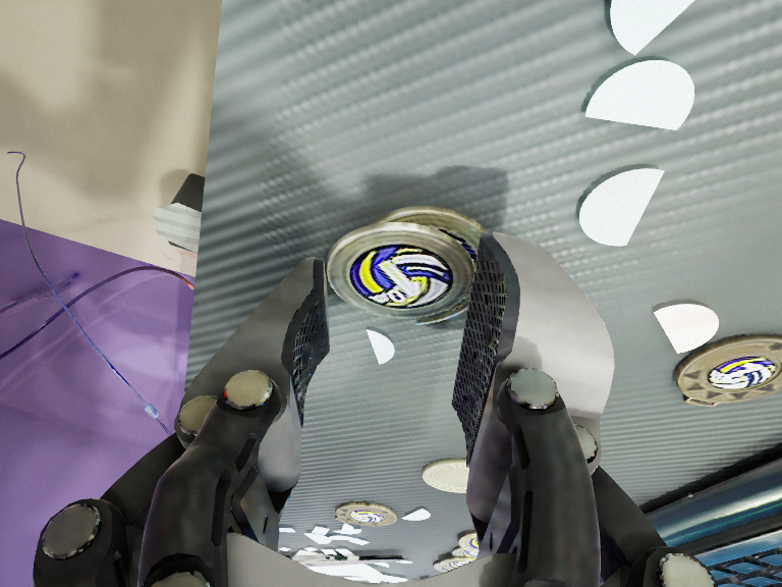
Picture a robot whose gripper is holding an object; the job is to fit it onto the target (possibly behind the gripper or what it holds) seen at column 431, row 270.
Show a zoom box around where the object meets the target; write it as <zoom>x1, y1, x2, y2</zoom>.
<zoom>220, 0, 570, 350</zoom>
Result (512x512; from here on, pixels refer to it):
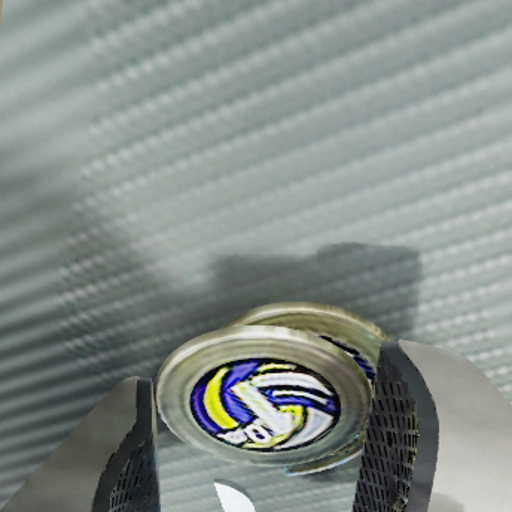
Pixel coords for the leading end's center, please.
[269, 405]
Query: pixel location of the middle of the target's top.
[309, 395]
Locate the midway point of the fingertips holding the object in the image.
[262, 397]
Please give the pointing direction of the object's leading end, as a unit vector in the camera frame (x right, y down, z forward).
[0.06, -0.81, 0.58]
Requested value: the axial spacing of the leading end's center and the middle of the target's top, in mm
4.1
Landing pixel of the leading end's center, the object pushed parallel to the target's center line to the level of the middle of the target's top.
[271, 390]
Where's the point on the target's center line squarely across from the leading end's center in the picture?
[309, 411]
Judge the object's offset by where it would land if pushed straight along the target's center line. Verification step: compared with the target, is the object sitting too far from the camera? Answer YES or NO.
NO
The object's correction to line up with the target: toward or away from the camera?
Away
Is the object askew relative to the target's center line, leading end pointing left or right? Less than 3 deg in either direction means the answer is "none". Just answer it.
none
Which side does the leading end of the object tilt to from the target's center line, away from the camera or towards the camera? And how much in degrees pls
6 deg towards
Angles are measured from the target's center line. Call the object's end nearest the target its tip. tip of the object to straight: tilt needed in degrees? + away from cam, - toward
+6°
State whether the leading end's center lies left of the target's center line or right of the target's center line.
left
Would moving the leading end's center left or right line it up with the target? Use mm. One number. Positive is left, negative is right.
-7.4
